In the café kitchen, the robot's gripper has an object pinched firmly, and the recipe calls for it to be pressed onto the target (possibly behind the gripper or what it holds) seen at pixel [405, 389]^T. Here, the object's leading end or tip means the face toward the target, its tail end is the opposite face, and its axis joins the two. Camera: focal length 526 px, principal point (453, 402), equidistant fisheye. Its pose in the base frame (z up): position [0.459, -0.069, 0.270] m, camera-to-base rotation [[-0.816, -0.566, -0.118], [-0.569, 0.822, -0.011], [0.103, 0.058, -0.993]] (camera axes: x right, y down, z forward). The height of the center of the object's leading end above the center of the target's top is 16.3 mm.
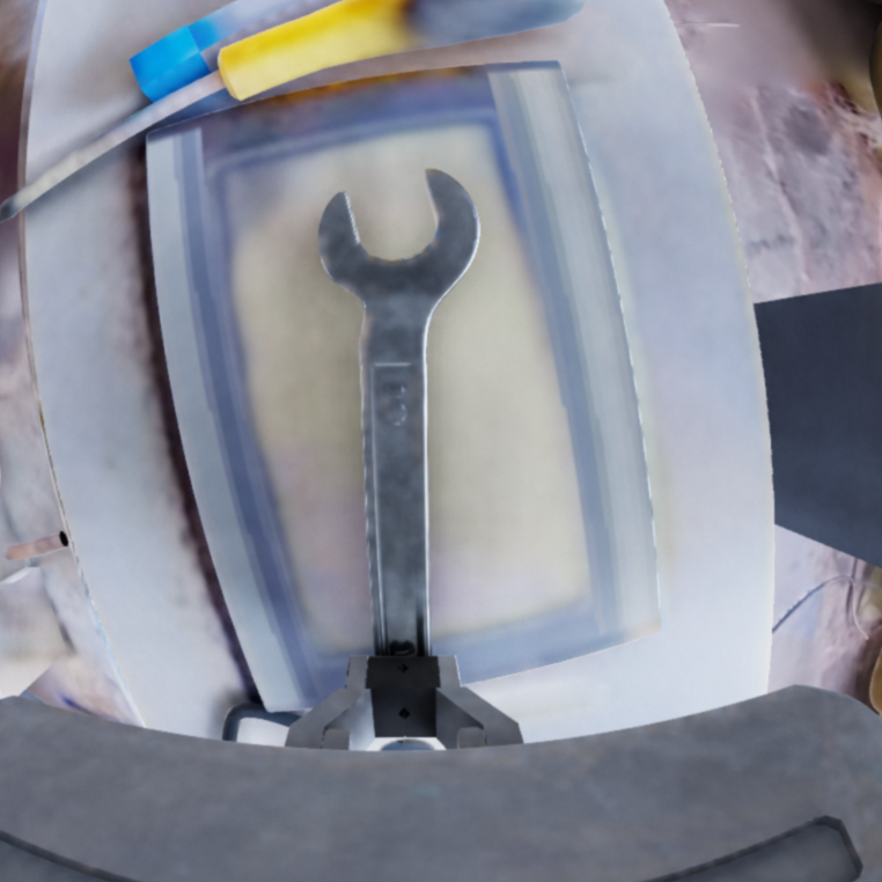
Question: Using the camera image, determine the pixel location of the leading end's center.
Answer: (402, 526)
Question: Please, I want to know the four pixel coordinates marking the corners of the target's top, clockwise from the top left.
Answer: (142, 131), (562, 57), (663, 632), (267, 718)
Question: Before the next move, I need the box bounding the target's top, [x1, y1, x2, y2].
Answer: [142, 57, 663, 718]
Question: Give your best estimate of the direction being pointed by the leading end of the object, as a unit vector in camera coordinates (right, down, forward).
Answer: [-0.08, -0.13, 0.99]
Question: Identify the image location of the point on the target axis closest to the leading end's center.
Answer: (406, 392)
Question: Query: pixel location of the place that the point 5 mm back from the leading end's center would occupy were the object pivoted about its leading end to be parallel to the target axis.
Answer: (402, 532)
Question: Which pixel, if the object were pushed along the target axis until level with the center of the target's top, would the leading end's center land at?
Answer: (401, 510)
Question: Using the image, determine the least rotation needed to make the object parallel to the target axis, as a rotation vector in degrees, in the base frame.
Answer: [4, 1, 0]
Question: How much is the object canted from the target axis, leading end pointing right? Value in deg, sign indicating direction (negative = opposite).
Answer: +1
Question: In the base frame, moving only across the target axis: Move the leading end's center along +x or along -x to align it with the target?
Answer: +x
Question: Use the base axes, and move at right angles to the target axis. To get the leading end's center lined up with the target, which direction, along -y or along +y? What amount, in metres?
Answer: 0.0295 m -y
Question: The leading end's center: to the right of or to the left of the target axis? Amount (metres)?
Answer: 0.0014 m left
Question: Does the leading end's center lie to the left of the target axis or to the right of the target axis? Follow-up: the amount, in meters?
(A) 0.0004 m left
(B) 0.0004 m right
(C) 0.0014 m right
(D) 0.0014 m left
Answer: D
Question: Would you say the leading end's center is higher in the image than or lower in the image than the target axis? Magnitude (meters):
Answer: 0.0350 m lower
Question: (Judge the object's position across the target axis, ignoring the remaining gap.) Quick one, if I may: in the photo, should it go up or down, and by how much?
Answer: Up, 35.0 mm
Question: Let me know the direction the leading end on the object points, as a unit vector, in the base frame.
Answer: [0.02, -0.07, -1.00]
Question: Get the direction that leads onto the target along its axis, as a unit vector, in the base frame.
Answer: [0.00, 0.00, -1.00]
